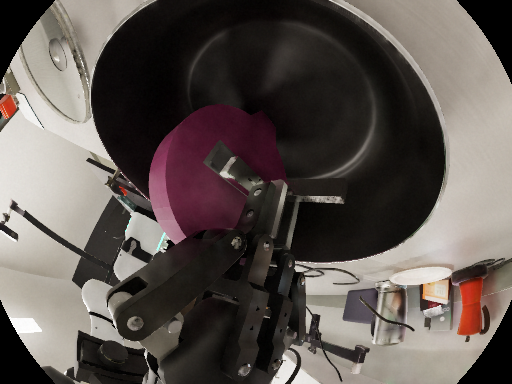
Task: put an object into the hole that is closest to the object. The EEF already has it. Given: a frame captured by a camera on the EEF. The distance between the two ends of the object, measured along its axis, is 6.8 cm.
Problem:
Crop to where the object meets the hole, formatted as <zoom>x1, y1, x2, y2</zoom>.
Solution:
<zoom>130, 60, 340, 270</zoom>
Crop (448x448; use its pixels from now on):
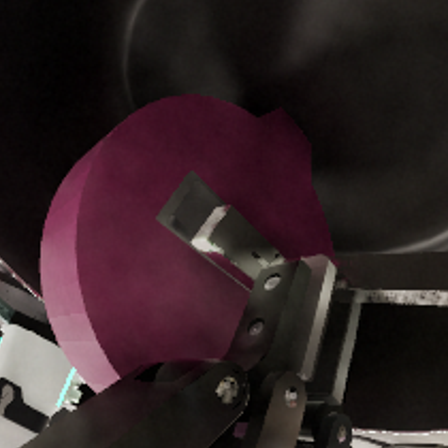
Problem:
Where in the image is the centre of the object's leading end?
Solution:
(258, 276)
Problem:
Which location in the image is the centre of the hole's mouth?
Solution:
(244, 257)
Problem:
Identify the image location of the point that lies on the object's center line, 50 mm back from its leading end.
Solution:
(391, 270)
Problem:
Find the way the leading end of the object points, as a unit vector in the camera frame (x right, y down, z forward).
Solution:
[-0.71, 0.02, 0.70]
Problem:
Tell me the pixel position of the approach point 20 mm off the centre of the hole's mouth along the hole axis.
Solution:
(289, 246)
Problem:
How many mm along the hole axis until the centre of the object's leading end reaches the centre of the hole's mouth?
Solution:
4.7 mm
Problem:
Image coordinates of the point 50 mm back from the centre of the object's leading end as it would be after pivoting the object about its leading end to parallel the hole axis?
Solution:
(395, 251)
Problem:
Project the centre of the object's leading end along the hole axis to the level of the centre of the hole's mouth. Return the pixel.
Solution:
(248, 278)
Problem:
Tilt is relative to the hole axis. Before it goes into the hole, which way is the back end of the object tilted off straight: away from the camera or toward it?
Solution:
The back end is tilted 4.7° toward the camera.
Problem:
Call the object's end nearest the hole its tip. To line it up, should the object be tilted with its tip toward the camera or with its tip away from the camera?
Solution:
Tilt it 4.7° with its tip toward the camera.
